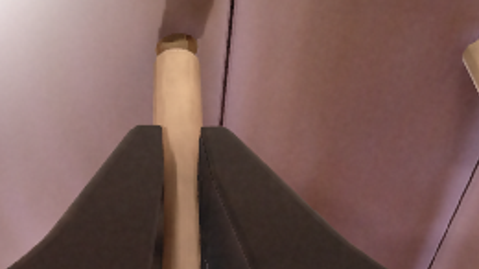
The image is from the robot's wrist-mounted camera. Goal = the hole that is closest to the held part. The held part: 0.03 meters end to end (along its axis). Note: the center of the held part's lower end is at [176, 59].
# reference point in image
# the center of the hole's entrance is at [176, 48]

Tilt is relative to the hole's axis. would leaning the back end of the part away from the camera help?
no
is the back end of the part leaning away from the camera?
yes
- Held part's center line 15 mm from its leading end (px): [178, 170]
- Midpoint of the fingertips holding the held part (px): [178, 175]
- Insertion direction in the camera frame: [-0.08, -0.68, 0.72]
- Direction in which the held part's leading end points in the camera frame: [0.02, -0.75, 0.66]
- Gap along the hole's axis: 2.4 mm
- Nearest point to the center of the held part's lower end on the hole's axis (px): [179, 62]
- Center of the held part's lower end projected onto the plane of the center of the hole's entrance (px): [174, 45]
